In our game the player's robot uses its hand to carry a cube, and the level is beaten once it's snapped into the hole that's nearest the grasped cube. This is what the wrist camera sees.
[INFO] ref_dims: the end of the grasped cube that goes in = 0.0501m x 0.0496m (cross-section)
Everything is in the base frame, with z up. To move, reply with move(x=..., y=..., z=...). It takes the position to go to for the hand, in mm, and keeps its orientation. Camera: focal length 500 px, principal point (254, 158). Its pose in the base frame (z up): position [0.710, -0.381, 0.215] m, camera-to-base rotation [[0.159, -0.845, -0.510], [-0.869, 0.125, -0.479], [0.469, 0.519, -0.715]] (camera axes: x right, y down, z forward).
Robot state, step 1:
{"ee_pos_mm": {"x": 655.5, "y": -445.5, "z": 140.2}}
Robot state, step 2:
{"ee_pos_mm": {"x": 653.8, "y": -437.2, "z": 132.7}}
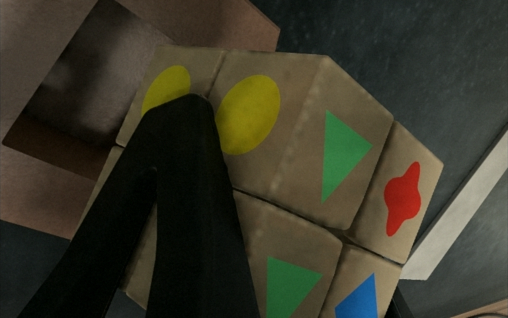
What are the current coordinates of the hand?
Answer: {"x": 653.8, "y": -437.2, "z": 132.7}
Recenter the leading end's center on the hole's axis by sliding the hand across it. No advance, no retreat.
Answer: move(x=650.9, y=-432.8, z=132.7)
